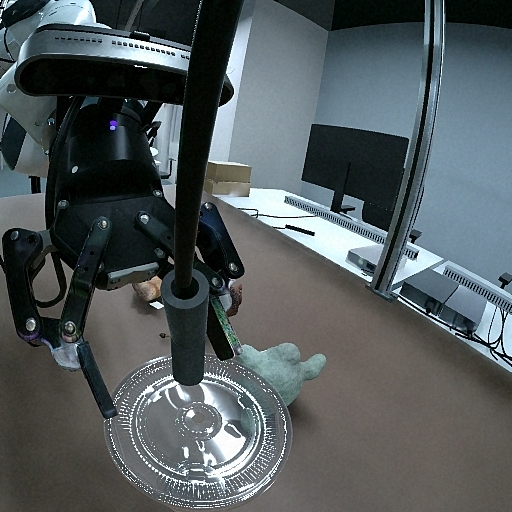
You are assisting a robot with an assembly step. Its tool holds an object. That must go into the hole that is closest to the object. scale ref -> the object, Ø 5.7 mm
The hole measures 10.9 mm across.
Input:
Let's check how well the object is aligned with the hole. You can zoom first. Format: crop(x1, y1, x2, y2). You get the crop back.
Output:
crop(120, 220, 260, 360)
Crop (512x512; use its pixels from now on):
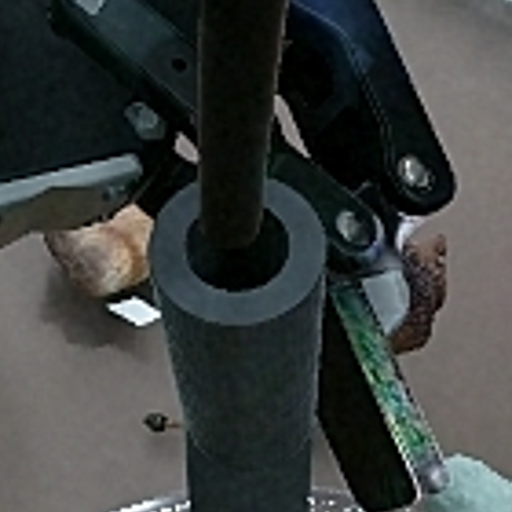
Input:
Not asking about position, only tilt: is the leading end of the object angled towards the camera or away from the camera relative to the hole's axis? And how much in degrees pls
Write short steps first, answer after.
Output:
If it were straight, the object would be seen about 33° from end-on
It's seen about 27° from end-on
Its rear end leans 33 - 27 = 6° towards the camera, so its leading end points away from the camera
Final answer: Away, 6°
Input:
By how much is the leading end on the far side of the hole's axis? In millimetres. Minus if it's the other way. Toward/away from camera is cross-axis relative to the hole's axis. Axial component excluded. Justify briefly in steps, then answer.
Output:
Leading end at (230, 221), hole at (236, 245)
Gap along the axis ≈ 9.3 mm
Pushed straight in, it lands at (233, 272)
Its miss has a component of 27.2 px towards the camera
Scale that way ≈ 8.44 px/mm
Offset = 27.2 / 8.44 = 3.2 mm
Final answer: -3.2
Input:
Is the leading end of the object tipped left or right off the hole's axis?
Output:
Left
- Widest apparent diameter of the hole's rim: 106 px
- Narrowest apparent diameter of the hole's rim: 90 px
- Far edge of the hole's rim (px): (234, 200)
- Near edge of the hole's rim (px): (240, 291)
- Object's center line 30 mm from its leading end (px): (242, 17)
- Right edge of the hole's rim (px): (289, 242)
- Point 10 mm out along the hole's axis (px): (233, 188)
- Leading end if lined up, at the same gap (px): (234, 193)
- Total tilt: 7°
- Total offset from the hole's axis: 3.3 mm
